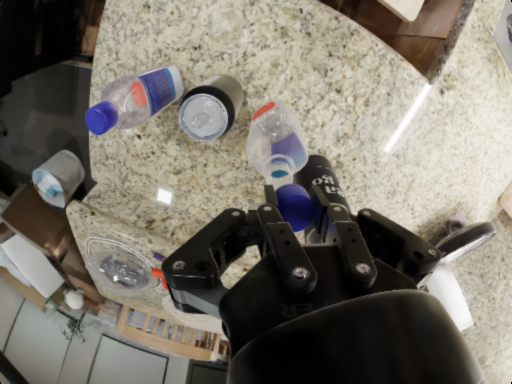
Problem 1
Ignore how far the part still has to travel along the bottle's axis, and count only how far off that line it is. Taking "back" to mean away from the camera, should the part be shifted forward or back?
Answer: back
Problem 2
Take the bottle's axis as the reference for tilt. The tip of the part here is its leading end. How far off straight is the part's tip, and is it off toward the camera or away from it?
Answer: 13.9°, away from the camera
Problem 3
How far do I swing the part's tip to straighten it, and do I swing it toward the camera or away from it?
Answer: 13.9°, toward the camera
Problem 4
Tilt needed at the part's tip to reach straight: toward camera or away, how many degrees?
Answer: Toward, 13.9°
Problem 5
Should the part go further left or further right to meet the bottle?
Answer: left
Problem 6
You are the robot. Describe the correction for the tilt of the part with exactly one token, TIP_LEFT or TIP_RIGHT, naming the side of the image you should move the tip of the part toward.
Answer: TIP_RIGHT
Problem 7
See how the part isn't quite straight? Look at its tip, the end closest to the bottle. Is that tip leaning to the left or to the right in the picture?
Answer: Left
